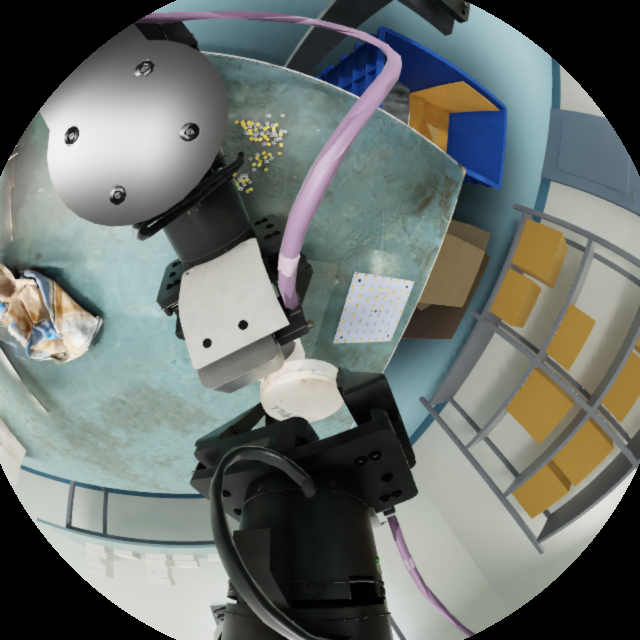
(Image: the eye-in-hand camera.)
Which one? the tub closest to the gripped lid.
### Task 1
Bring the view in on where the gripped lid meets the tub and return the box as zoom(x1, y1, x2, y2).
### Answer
zoom(190, 300, 370, 480)
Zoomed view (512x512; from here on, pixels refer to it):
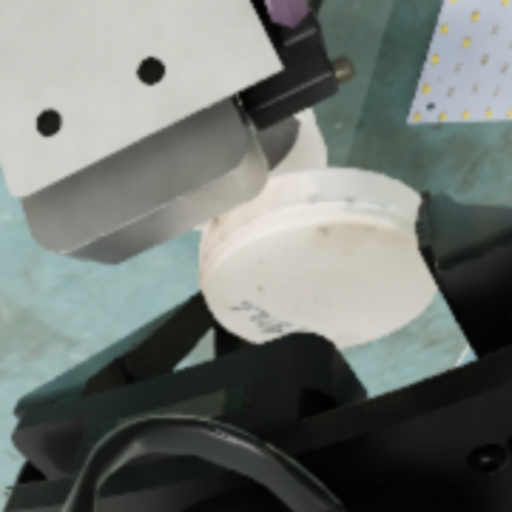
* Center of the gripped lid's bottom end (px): (318, 246)
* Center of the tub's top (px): (244, 174)
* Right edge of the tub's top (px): (325, 143)
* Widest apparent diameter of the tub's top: 171 px
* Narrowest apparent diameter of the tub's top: 127 px
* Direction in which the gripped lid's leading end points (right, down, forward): [-0.15, -0.60, 0.79]
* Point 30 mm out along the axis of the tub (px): (269, 243)
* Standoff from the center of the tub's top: 39.4 mm
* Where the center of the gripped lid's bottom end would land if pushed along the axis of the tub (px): (279, 155)
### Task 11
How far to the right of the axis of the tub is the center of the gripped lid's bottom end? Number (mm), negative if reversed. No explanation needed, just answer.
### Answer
12.1
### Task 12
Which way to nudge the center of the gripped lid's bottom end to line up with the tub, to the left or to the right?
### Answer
Left
